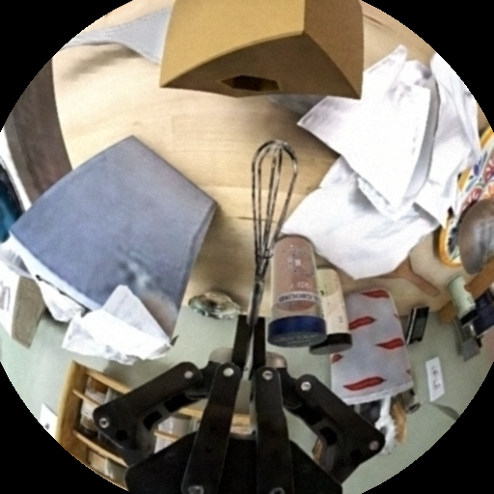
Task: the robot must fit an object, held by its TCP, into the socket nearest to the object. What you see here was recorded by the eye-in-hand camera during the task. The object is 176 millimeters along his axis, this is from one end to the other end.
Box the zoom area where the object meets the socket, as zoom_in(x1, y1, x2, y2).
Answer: zoom_in(160, 40, 410, 290)
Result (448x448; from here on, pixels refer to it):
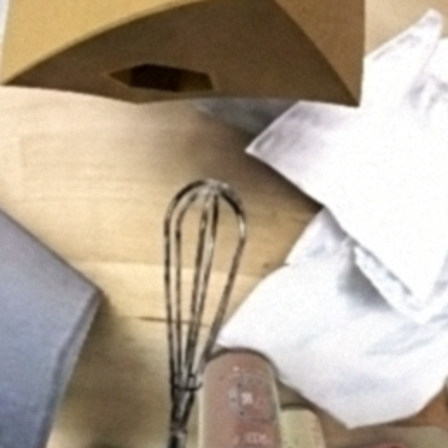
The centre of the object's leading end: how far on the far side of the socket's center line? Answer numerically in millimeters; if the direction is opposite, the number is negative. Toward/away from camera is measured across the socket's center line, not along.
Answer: -0.2
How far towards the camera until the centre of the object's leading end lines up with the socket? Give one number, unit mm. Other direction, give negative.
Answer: -0.2
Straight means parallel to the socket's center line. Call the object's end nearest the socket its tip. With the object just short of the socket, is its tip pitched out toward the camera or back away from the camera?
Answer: Back away from the camera
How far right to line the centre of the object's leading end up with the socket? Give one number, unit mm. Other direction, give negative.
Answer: -12.4
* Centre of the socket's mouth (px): x=163, y=79
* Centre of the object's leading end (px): x=213, y=180
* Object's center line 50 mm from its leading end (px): x=183, y=386
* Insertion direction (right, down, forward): [0.09, -0.83, -0.55]
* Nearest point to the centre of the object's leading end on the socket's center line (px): x=154, y=173
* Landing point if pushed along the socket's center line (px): x=224, y=86
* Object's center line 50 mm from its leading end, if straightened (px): x=184, y=379
